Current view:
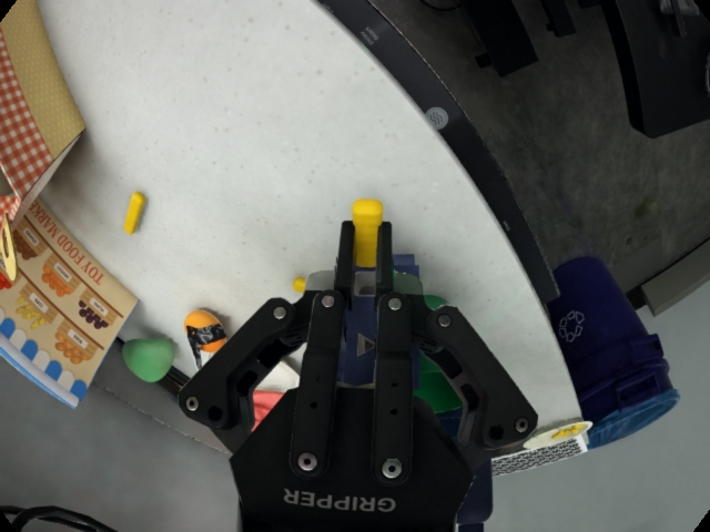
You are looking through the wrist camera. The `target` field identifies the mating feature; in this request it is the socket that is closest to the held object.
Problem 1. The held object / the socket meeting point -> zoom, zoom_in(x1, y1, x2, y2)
zoom_in(300, 200, 430, 330)
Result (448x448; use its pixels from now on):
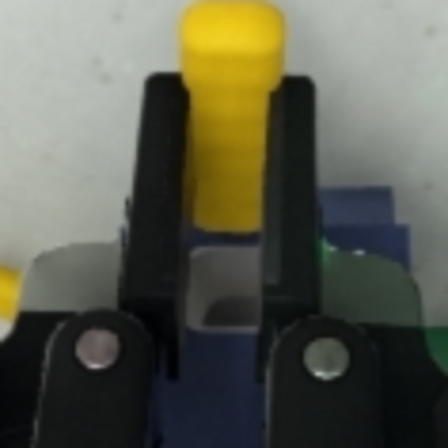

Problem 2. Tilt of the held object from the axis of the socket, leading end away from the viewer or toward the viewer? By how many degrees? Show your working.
Leading end at [229, 215]
30 mm back along its center line: [232, 93]
If it were straight, that would be at [204, 136]
The difference has a component of 35.3 px away from the viewer
At about 6.57 px/mm, that's 35.3 / 6.57 = 5.4 mm
Its back end leans asin(5.4 / 30) = 10° that way, so its leading end points toward the viewer
So: toward, 10°

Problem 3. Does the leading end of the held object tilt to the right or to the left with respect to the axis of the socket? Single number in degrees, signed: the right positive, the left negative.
-11

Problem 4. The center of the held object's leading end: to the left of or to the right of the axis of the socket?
right

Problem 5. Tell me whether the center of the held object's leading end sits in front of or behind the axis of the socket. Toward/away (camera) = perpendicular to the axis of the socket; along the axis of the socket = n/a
behind

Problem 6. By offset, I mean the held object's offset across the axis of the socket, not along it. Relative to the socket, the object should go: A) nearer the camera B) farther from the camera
A
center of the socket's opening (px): [231, 288]
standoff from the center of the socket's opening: 3.7 mm
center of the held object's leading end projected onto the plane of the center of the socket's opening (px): [232, 223]
